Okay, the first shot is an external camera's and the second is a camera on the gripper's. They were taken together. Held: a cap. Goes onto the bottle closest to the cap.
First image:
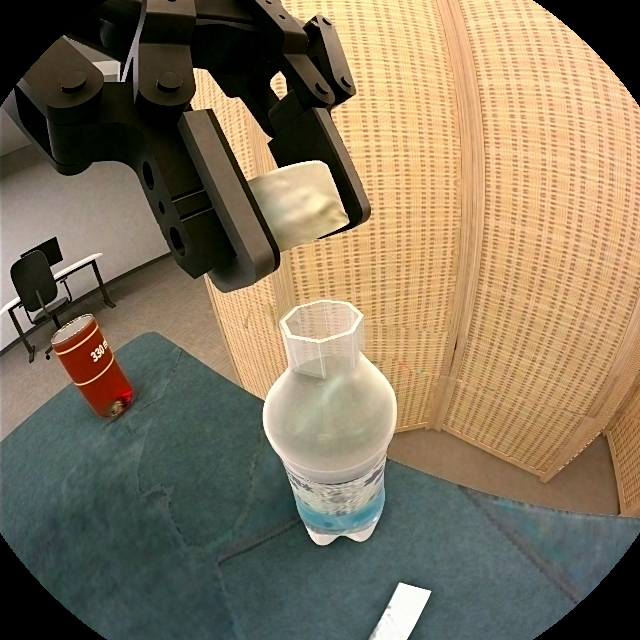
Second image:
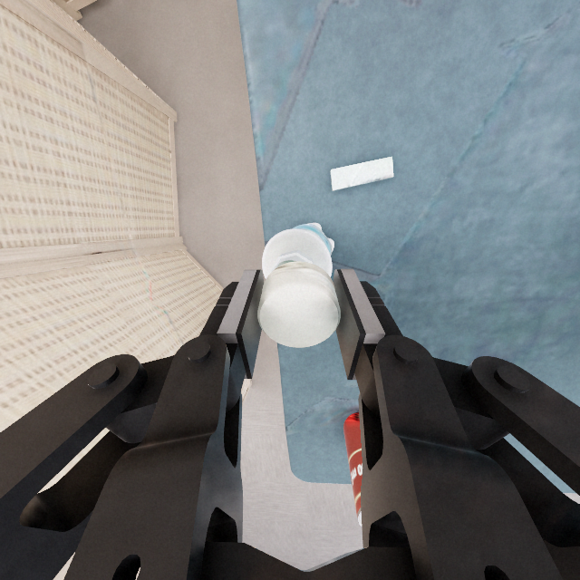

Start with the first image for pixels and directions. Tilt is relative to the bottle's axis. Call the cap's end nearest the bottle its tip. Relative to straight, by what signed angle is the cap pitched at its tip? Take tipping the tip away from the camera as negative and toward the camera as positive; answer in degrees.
+6.5°

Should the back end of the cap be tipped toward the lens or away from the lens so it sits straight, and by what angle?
Toward the lens, 6.5°

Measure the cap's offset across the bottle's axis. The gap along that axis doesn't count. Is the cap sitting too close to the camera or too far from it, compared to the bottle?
Too close

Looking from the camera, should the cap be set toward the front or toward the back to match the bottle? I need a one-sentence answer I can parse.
It should be set toward the back.

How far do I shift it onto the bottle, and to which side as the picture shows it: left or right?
5.0 mm to the right

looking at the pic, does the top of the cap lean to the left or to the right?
left
